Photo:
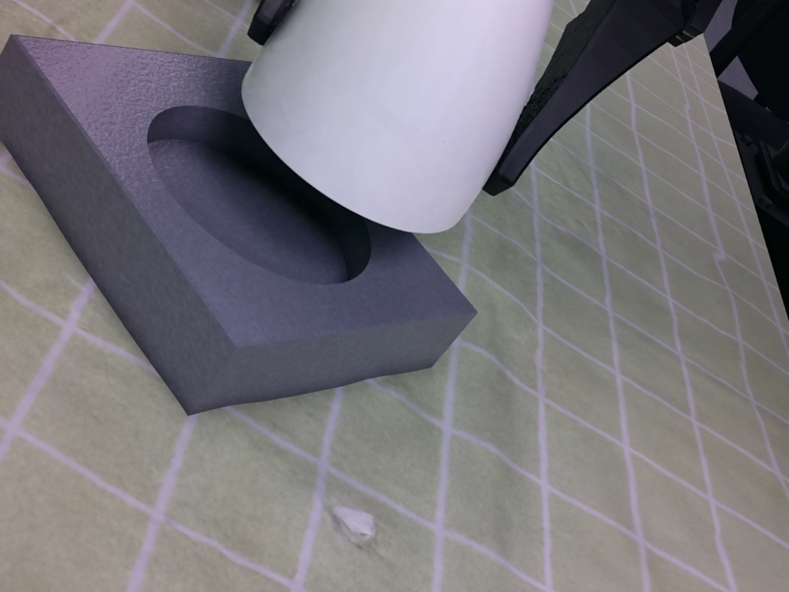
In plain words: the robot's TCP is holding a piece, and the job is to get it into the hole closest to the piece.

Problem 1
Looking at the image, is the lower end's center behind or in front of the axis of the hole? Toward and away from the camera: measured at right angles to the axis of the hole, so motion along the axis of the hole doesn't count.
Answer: behind

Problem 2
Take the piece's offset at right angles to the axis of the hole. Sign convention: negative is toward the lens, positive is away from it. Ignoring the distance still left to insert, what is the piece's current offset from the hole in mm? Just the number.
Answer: 8

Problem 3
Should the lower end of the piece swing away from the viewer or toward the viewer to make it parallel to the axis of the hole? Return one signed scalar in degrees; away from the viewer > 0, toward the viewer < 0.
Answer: -1

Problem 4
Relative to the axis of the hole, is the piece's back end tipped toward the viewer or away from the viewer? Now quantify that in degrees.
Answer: toward, 1°
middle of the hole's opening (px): (262, 191)
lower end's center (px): (353, 147)
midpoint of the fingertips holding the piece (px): (382, 106)
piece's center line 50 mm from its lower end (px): (443, 12)
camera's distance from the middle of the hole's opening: 37.8 cm
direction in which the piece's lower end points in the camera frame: [-0.52, 0.69, 0.50]
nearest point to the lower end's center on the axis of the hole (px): (305, 127)
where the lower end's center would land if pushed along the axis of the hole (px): (310, 209)
